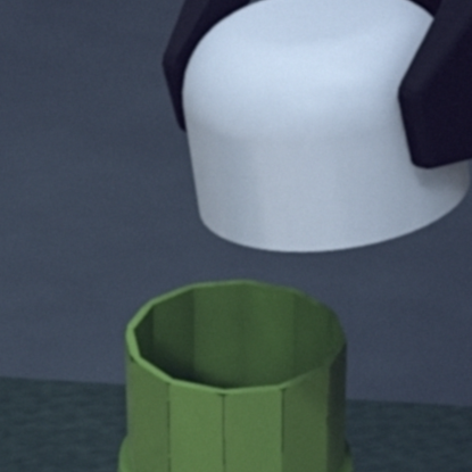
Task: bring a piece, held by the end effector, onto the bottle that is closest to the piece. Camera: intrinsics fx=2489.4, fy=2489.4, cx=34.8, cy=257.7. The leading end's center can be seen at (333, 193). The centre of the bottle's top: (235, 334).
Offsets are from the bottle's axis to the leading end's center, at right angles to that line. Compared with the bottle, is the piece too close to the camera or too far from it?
Too close

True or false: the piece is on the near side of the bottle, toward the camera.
True

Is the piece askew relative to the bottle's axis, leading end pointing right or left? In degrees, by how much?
right, 8°

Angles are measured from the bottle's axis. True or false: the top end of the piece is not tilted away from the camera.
False

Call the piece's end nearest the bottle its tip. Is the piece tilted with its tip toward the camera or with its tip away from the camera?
It's tilted 5° with its tip toward the camera.

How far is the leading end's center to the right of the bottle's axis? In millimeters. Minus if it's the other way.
16.0

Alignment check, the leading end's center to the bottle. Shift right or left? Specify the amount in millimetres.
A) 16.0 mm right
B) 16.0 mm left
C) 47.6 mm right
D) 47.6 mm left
B

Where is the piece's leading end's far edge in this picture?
(332, 142)

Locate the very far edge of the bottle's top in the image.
(237, 279)

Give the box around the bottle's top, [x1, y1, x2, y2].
[125, 279, 345, 393]

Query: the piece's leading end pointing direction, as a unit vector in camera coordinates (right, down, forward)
[0.17, 0.90, 0.40]

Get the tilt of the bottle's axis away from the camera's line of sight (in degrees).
59°

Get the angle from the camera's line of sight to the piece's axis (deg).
67°

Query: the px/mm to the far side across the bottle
3.1

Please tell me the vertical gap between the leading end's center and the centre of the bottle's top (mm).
30.9 mm

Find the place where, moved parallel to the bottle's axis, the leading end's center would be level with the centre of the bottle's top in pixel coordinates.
(330, 357)

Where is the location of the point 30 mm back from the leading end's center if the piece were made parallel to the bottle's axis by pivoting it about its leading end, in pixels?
(336, 22)

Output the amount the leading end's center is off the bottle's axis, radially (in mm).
17.5 mm
